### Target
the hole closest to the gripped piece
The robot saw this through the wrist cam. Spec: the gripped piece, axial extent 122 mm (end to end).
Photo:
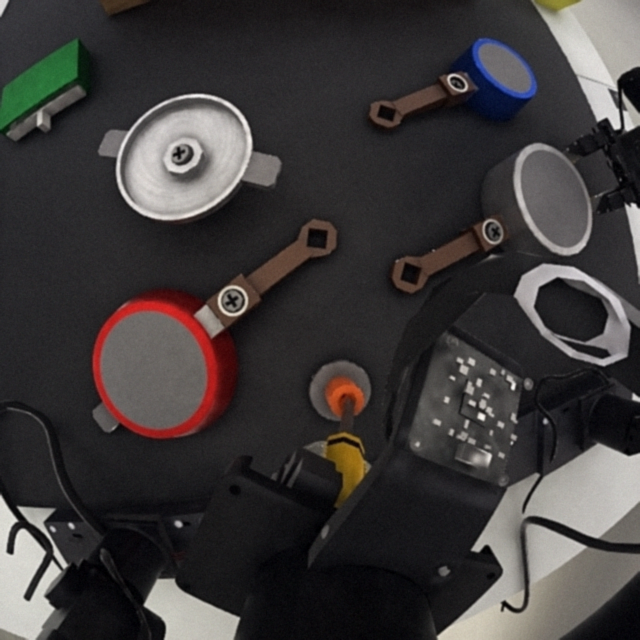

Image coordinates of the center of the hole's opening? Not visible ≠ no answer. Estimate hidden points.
(347, 401)

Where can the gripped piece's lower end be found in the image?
(349, 401)

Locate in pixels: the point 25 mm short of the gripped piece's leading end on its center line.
(347, 417)

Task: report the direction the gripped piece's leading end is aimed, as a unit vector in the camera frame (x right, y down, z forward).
[0.14, -0.23, 0.96]

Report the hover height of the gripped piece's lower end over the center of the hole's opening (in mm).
1.9

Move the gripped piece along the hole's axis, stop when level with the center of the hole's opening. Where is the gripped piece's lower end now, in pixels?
(348, 401)

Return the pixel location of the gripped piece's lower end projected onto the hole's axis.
(347, 402)

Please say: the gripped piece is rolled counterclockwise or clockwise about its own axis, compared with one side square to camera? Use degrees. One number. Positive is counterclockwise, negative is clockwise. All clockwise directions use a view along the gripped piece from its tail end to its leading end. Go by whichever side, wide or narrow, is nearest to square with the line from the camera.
-20

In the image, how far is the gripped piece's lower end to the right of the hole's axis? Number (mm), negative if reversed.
1.5

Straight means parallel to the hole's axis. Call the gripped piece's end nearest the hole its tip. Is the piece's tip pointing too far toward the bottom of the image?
No

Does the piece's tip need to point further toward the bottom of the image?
Yes

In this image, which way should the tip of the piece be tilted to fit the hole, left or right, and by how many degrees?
Left, 13 degrees
